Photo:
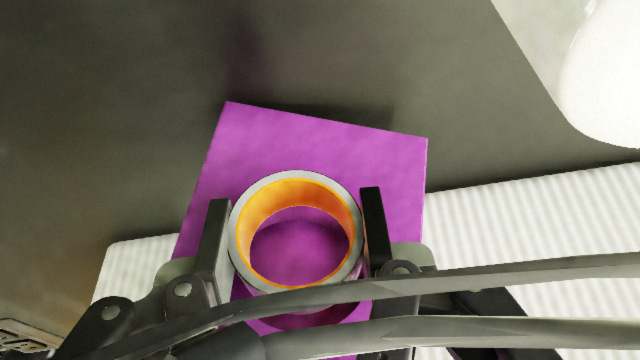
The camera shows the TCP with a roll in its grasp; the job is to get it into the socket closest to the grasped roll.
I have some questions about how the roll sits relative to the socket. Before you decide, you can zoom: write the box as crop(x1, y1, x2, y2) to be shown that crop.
crop(160, 80, 440, 360)
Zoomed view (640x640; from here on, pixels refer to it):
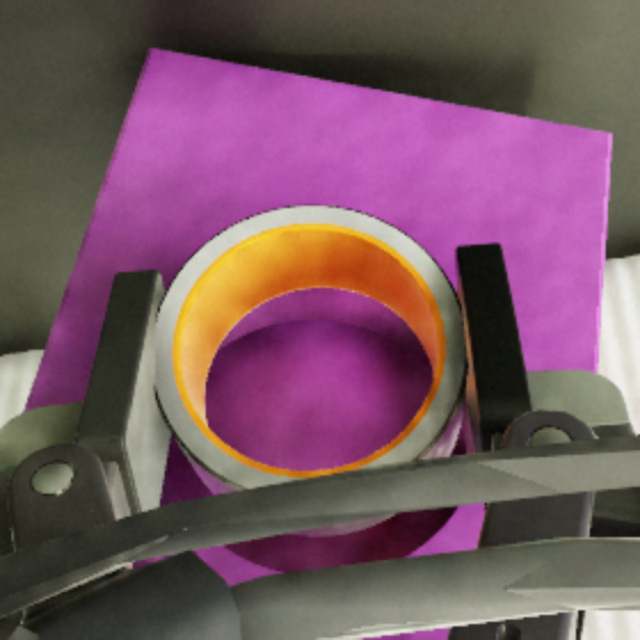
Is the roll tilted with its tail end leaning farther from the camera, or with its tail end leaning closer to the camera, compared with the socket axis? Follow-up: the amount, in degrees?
7° closer
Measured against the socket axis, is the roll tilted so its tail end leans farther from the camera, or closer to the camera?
Closer
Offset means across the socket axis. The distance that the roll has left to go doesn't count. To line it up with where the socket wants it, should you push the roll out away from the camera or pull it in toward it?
Pull in
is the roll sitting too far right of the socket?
no
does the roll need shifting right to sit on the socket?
yes
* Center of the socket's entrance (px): (321, 419)
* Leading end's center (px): (320, 393)
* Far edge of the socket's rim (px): (341, 282)
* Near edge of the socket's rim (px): (298, 578)
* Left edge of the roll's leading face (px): (178, 376)
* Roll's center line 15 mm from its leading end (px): (316, 362)
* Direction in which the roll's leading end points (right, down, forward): [0.00, 0.44, 0.90]
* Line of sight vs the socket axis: 23°
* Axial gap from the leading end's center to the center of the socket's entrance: 3.4 mm
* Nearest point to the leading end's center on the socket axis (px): (322, 411)
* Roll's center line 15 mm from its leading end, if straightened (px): (325, 352)
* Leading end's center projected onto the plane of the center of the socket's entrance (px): (318, 402)
